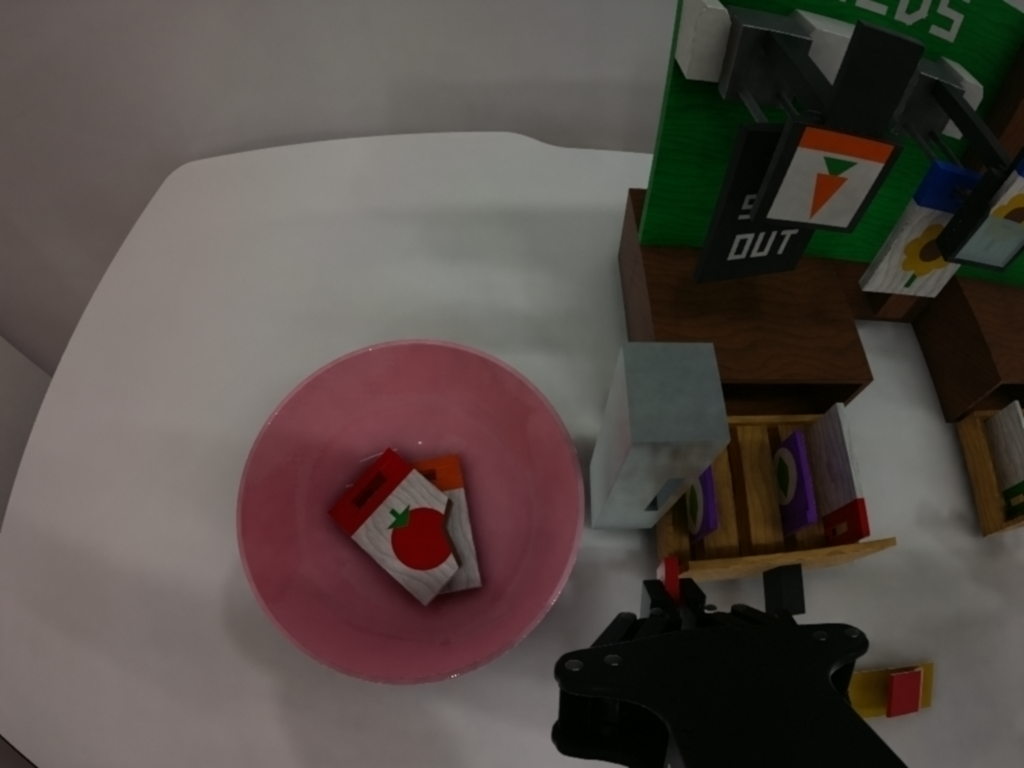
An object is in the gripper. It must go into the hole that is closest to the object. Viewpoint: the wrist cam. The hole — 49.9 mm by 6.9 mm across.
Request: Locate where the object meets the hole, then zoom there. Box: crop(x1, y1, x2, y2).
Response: crop(580, 460, 740, 620)
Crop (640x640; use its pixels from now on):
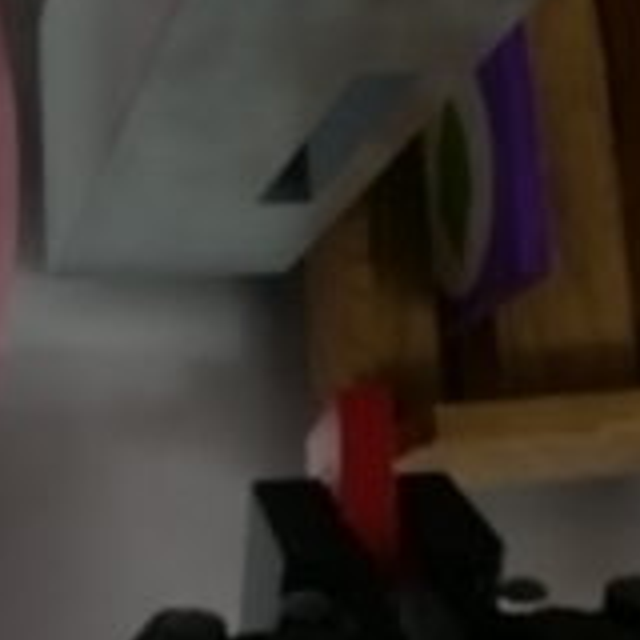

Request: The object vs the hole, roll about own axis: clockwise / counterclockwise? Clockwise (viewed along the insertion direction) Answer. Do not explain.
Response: counterclockwise

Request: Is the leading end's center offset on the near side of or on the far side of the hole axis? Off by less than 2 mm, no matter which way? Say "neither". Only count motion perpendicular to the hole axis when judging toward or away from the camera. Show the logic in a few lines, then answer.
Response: Leading end at (344, 414), hole at (330, 146)
Gap along the axis ≈ 27.6 mm
Pushed straight in, it lands at (327, 157)
Its miss has a component of 11.1 px to the far side
Scale that way ≈ 2.4 px/mm
Offset = 11.1 / 2.4 = 4.6 mm
=> far side

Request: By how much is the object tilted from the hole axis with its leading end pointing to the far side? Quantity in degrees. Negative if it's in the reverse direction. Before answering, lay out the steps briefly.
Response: If it were straight, the object would be seen about 83° from end-on
It's seen about 84° from end-on
Its tail end leans 84 - 83 = 1° to the far side, so its leading end points to the near side
=> -1
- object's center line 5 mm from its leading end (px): (346, 462)
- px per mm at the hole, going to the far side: 2.5
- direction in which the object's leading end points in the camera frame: [0.03, -0.89, 0.45]
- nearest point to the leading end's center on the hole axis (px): (348, 408)
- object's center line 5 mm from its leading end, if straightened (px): (346, 462)
